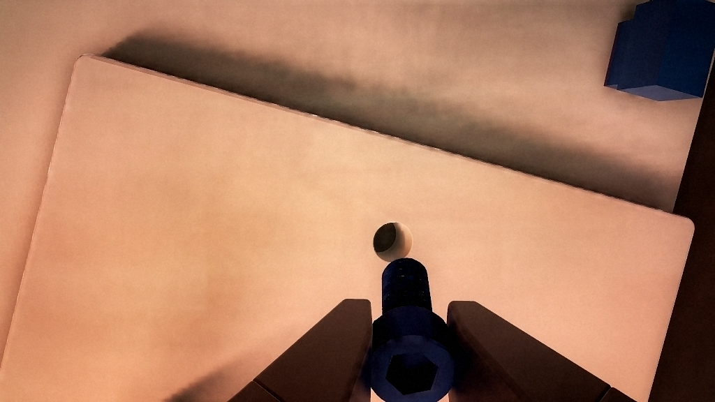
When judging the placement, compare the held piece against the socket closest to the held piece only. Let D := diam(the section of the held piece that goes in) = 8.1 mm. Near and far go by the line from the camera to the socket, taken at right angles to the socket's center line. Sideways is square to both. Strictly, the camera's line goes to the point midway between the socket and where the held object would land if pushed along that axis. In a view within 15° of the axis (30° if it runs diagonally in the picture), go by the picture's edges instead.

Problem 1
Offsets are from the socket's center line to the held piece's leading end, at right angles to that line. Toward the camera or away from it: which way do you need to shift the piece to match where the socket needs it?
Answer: Away

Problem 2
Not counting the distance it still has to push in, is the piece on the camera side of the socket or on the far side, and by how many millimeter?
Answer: On the camera side, 5.9 mm.

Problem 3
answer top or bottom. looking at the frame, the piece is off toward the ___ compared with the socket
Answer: bottom

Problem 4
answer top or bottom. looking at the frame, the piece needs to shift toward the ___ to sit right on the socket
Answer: top

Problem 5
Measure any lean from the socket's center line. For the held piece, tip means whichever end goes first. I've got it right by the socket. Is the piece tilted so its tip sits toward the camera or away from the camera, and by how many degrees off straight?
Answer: Tip away from the camera, 2°

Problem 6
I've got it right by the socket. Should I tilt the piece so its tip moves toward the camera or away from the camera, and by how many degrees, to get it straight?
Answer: Tip toward the camera, 2°

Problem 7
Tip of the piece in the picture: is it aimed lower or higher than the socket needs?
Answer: higher

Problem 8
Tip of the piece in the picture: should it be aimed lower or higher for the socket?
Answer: lower

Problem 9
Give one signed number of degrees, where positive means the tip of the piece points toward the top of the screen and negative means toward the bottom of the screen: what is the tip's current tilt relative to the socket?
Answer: 22
